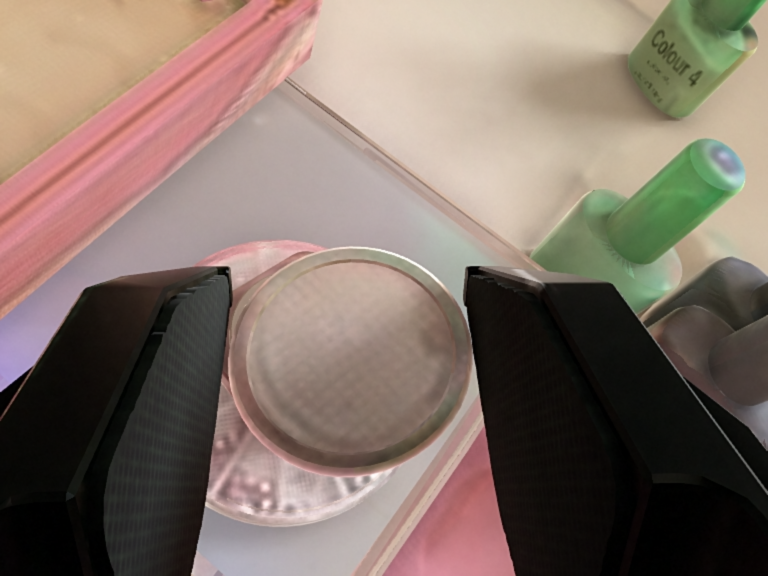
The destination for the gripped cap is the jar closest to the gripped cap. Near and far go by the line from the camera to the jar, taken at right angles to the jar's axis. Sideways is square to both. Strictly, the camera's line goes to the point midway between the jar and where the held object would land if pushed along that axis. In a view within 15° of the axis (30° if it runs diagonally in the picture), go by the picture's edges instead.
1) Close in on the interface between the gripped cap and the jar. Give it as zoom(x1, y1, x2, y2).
zoom(150, 146, 580, 576)
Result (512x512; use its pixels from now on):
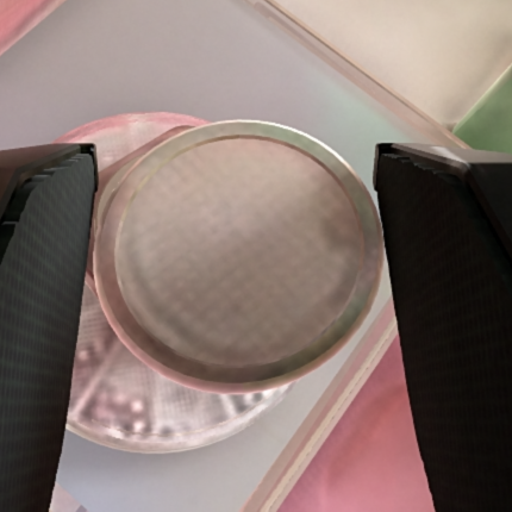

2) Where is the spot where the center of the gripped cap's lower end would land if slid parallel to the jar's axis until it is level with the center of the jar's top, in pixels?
[196, 328]

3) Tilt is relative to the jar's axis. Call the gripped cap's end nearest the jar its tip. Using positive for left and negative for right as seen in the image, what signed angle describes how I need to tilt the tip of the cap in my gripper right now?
7°

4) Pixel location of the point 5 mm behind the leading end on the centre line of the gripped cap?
[241, 249]

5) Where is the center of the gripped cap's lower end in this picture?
[240, 260]

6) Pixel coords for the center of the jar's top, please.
[181, 217]

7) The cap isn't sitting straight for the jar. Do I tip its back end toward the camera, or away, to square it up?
Away

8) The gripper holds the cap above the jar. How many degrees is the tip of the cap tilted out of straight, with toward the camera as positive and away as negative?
-9°

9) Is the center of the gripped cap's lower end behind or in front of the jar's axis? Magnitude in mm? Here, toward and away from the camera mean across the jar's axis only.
In front, 14.9 mm

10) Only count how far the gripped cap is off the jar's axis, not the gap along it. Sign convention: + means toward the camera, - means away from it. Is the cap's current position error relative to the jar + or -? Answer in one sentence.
The error is +.

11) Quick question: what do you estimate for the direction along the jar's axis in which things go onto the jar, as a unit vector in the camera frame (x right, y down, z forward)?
[-0.25, 0.42, 0.87]

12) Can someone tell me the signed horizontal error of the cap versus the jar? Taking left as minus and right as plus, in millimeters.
+9.4 mm

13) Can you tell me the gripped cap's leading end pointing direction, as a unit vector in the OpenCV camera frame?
[-0.07, 0.34, 0.94]

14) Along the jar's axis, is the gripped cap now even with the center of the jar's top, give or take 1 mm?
No
